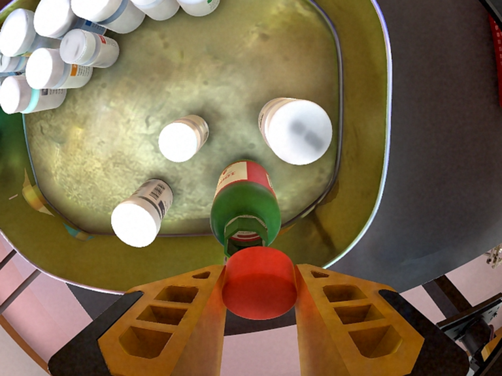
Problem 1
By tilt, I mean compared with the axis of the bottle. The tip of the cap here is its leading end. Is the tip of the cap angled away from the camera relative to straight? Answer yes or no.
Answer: no

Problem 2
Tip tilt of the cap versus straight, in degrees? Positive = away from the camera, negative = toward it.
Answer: -5°

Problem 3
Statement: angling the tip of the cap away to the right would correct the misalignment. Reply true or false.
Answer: false

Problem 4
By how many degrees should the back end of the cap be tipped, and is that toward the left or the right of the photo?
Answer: 4°, toward the right.

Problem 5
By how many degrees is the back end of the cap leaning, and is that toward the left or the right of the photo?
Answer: 4°, toward the left.

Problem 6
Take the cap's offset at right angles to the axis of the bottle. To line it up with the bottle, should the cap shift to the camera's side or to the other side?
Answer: the other side

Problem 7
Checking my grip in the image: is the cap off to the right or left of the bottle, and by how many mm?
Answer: Right, 5.4 mm
